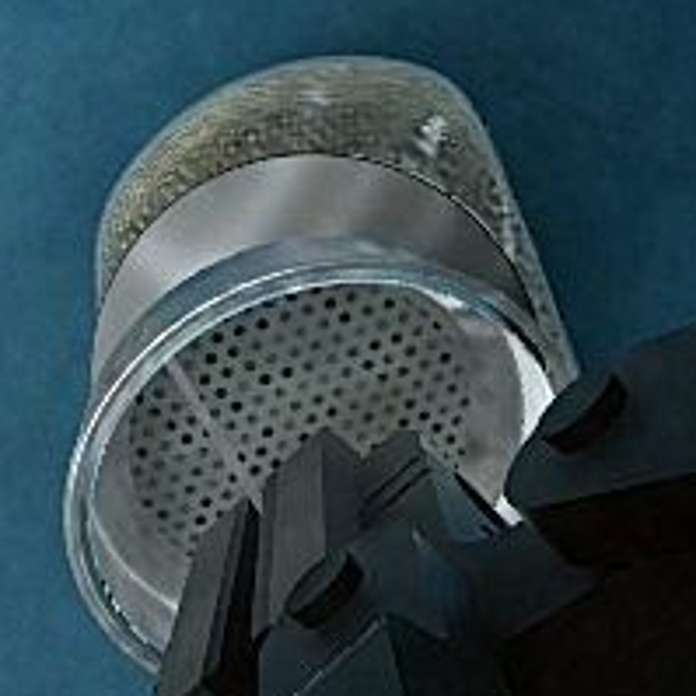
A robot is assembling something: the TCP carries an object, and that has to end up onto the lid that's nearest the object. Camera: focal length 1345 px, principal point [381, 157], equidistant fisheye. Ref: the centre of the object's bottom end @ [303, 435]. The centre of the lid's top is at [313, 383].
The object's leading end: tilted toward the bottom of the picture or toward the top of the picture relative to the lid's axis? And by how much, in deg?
Up, 18°
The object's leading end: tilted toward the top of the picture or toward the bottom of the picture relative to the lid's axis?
Up
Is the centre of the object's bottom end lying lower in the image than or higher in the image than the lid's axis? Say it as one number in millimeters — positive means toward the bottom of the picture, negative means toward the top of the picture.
-2.3
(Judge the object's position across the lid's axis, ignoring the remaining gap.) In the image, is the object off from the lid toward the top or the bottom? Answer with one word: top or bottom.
top
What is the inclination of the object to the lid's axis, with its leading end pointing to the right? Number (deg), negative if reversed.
-19
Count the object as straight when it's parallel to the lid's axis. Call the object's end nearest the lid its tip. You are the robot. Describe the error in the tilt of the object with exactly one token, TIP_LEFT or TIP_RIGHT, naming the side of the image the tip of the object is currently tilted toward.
TIP_LEFT
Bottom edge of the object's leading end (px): [290, 606]
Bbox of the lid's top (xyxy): [88, 152, 545, 604]
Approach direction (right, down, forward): [0.06, 0.00, 1.00]
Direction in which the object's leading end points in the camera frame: [-0.28, -0.31, 0.91]
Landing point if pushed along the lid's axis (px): [343, 367]
